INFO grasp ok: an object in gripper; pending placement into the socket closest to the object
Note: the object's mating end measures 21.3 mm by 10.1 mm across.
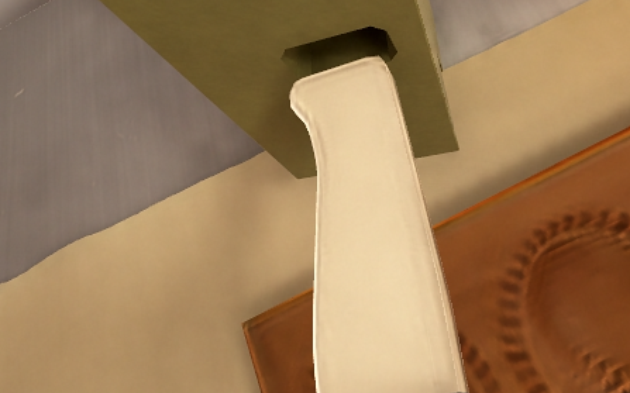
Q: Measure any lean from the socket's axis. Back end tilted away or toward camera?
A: toward
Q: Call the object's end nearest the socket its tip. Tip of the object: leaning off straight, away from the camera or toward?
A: Away
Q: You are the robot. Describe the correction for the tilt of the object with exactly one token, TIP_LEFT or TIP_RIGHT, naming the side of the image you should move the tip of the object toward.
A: TIP_RIGHT
